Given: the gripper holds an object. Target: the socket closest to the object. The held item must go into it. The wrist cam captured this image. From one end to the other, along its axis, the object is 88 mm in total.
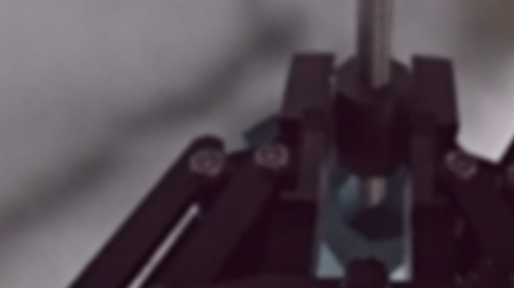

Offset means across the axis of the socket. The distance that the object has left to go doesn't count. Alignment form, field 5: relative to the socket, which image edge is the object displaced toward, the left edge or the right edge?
Left edge
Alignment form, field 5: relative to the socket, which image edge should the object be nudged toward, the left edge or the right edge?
Right edge
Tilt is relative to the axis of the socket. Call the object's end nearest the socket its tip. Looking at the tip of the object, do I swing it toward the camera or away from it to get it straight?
Away
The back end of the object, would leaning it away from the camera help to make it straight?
No
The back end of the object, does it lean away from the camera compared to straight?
Yes
